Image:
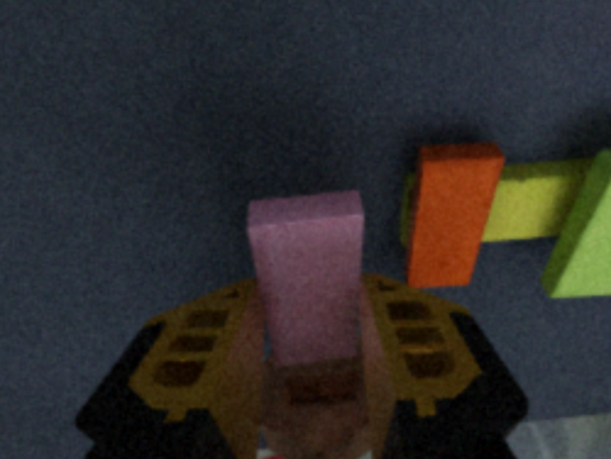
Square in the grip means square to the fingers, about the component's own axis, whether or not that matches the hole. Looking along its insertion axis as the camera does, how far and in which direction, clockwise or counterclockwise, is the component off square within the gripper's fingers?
It's 8° counterclockwise off square in the fingers.

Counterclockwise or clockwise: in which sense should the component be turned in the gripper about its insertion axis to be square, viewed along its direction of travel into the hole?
Clockwise

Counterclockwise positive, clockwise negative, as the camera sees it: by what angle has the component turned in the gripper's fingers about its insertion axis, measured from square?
8°

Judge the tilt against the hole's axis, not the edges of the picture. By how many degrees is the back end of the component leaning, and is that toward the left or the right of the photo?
2°, toward the right.

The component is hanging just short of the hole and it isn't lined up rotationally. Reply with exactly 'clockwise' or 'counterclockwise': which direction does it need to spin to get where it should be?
clockwise
